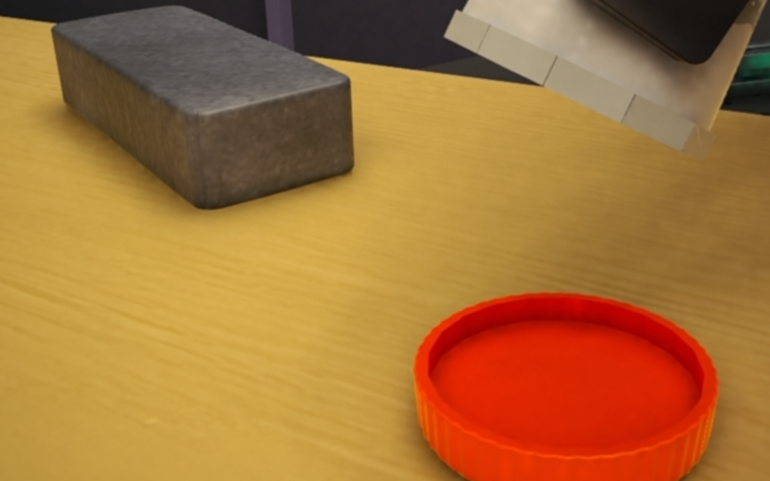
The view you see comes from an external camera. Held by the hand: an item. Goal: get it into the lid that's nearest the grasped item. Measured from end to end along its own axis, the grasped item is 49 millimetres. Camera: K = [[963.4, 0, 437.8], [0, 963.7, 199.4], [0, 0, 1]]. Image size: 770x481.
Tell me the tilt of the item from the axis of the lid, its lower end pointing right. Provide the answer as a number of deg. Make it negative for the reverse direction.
-24
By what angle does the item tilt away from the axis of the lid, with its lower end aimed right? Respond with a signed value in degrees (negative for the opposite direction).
-24
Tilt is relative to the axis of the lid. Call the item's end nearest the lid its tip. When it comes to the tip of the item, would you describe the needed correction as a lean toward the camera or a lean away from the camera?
Away
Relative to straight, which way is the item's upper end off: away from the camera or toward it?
Its upper end is off away from the camera.
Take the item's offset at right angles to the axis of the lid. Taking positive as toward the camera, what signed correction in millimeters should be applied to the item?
+5.7 mm
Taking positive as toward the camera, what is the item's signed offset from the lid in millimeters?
-5.7 mm
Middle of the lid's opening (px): [563, 363]
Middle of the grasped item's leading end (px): [571, 97]
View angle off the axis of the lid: 58 degrees
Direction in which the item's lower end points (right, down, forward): [-0.43, 0.89, 0.17]
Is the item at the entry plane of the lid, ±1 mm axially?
No
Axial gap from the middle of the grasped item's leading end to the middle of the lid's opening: 45.7 mm
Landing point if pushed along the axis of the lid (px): [560, 345]
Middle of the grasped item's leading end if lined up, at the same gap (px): [574, 108]
